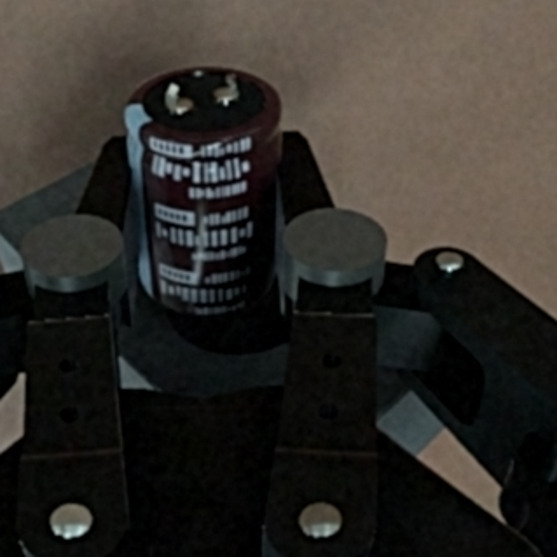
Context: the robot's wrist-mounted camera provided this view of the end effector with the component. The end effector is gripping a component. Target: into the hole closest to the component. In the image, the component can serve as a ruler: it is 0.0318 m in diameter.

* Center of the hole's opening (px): x=244, y=295
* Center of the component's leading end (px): x=208, y=271
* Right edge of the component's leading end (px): x=275, y=265
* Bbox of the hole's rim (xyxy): [166, 244, 323, 354]
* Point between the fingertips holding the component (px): x=206, y=175
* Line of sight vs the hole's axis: 45.4°
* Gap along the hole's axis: 5 mm
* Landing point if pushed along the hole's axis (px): x=211, y=285
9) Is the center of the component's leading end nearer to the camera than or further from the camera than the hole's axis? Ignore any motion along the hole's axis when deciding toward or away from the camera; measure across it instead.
Further
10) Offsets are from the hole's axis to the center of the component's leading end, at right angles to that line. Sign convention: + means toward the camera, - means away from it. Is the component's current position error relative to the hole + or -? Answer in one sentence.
The error is -.
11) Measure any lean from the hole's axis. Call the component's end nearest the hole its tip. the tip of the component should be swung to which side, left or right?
right
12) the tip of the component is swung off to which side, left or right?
left
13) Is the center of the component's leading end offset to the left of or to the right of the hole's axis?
Left
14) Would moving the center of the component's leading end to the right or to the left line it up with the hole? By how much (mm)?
Right, 7 mm
